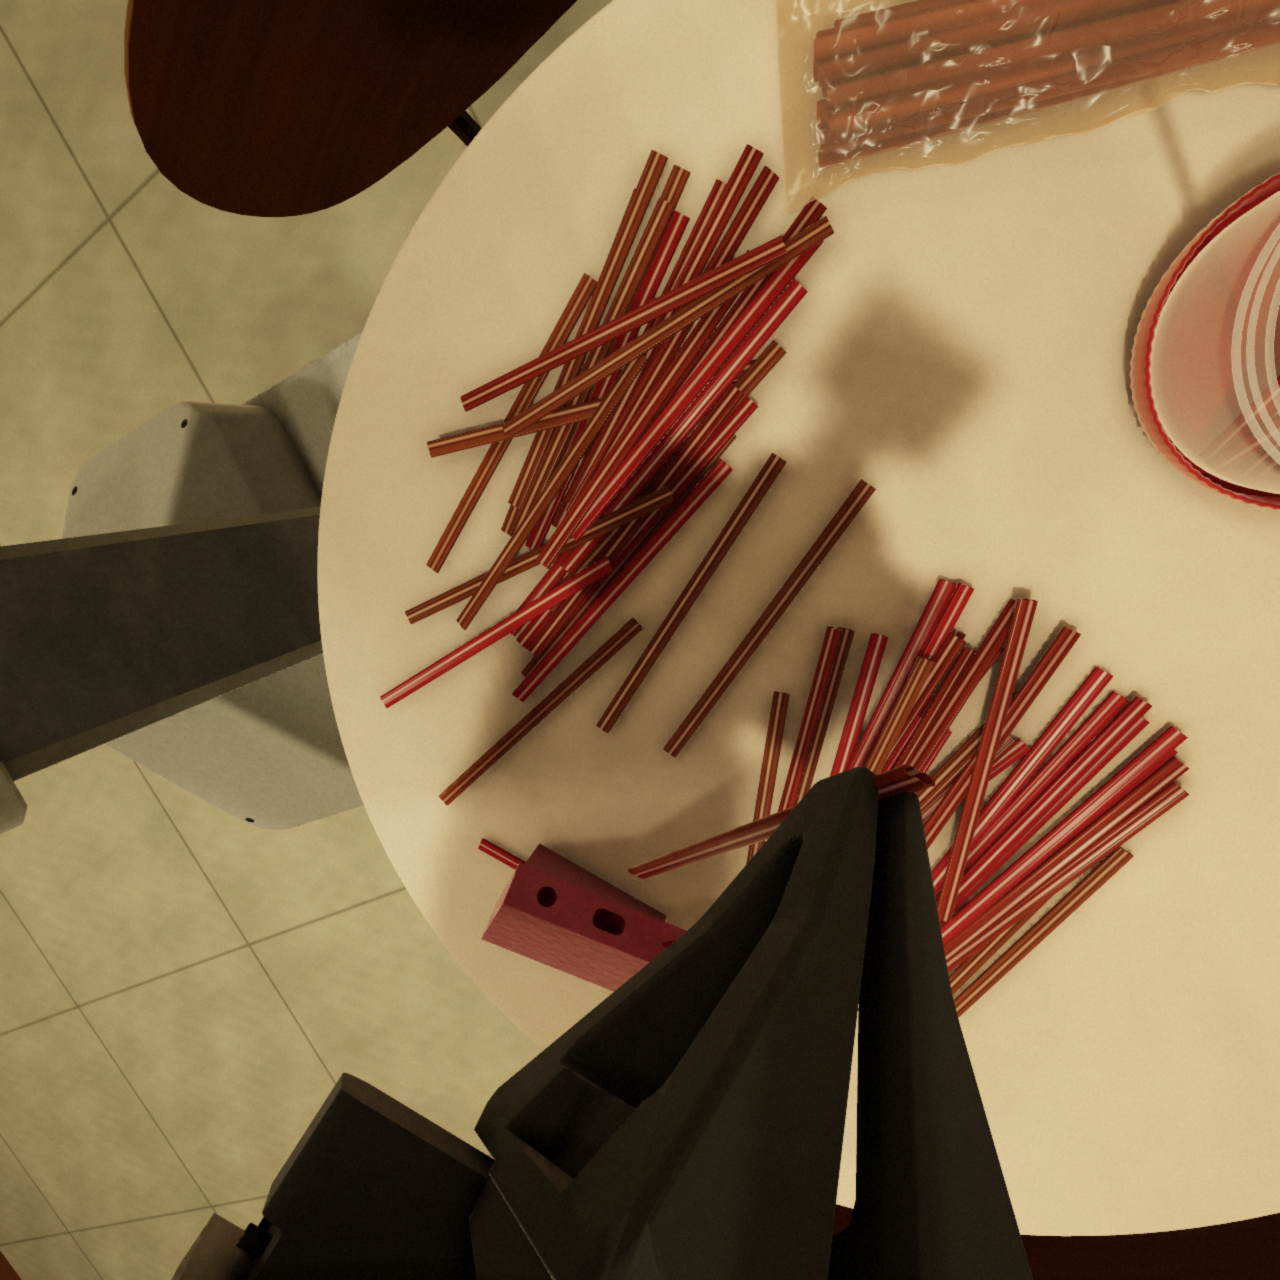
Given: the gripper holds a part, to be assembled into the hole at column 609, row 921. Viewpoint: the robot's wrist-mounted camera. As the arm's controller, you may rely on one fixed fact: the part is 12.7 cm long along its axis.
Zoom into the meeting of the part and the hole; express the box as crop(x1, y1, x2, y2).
crop(530, 800, 690, 960)
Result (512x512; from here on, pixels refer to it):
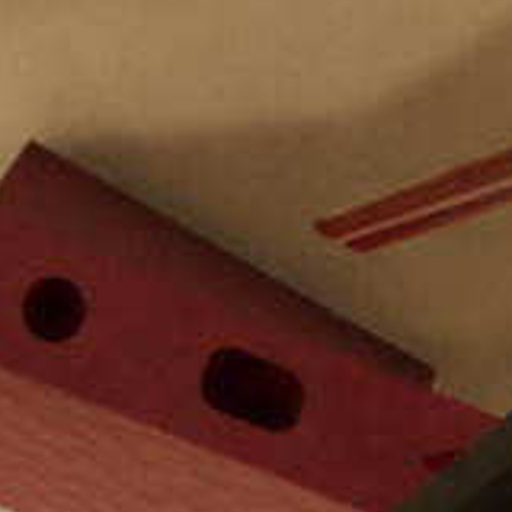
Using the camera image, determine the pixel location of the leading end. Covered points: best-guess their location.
[342, 234]
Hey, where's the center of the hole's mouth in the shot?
[252, 389]
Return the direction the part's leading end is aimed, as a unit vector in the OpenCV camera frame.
[-0.34, 0.40, 0.85]
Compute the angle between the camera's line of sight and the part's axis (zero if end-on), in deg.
21 degrees
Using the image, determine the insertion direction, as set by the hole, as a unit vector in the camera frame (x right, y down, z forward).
[-0.30, 0.53, 0.79]
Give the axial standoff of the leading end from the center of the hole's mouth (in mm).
22.7 mm
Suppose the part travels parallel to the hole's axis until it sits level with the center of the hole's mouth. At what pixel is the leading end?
[277, 294]
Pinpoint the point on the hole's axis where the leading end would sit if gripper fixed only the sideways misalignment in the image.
[317, 336]
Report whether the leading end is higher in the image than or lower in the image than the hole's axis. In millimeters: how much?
Higher, 9.5 mm
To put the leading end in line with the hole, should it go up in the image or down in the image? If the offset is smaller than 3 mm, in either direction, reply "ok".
Down
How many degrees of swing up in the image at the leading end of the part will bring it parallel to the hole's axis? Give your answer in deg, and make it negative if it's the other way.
-8
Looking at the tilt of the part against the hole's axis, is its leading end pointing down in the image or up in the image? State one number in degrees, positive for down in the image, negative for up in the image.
-8
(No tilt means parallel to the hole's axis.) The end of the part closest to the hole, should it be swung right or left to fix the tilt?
It should be swung right.
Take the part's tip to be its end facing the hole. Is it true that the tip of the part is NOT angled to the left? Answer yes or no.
no
